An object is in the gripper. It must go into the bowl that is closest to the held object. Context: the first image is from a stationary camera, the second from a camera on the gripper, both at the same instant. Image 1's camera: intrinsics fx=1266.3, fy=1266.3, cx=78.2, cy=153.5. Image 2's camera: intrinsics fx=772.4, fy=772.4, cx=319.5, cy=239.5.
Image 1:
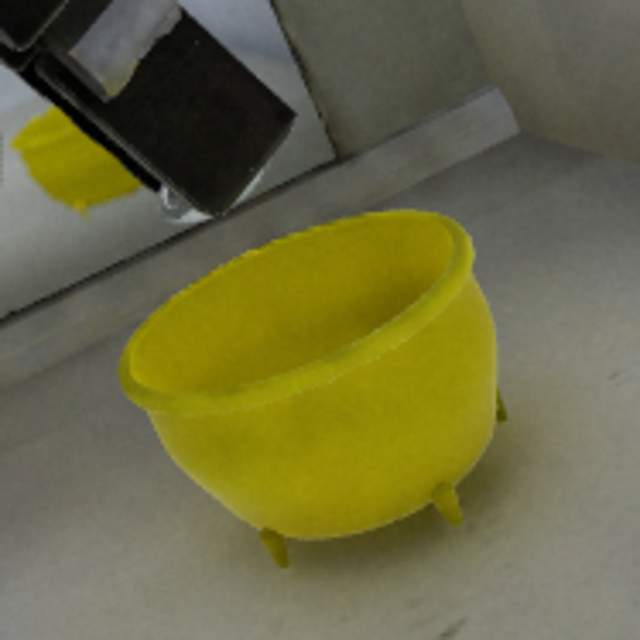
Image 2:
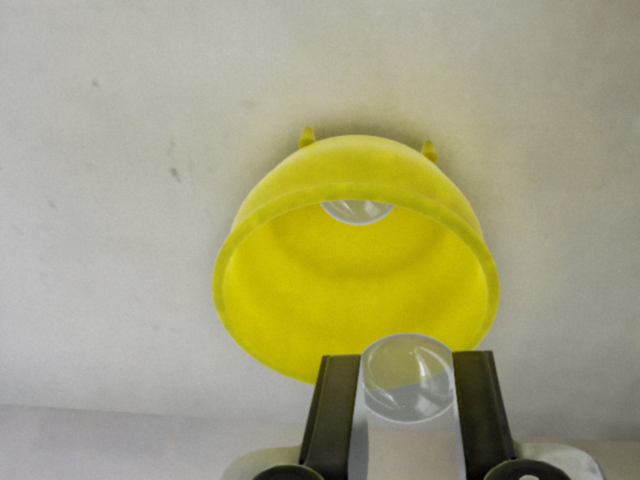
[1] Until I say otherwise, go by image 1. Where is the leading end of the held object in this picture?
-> (223, 198)
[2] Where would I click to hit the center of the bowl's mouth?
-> (285, 297)
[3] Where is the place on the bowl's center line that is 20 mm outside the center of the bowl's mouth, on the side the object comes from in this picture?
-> (235, 187)
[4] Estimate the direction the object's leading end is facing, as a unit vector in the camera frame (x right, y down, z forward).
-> [0.54, 0.81, 0.21]
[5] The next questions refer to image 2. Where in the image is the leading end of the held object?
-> (407, 366)
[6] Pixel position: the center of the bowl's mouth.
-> (353, 304)
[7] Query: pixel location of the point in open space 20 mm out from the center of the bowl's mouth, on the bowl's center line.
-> (349, 382)
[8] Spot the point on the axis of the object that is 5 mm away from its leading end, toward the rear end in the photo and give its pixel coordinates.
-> (407, 385)
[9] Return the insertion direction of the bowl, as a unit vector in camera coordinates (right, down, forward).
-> [0.07, -0.67, 0.74]
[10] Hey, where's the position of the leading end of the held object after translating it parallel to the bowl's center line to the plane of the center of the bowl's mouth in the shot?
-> (405, 303)
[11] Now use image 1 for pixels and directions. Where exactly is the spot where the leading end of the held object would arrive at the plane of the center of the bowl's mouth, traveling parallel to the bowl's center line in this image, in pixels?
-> (262, 283)
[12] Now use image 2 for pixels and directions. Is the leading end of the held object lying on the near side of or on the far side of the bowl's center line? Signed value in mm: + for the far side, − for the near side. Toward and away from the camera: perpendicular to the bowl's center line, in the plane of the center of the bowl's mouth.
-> -0.5
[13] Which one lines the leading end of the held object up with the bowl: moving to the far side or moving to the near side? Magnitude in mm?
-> 0.5 mm to the far side
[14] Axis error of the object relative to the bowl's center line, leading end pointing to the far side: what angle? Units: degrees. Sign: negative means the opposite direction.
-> +8
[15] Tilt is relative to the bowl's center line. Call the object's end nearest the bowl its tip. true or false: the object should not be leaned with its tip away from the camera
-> true
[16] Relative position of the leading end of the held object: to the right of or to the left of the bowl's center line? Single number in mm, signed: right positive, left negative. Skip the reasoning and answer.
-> +10.7
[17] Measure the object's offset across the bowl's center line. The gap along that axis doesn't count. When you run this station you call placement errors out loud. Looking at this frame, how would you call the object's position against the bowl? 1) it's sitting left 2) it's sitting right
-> 2
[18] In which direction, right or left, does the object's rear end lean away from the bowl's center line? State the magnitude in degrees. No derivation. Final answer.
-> 0°
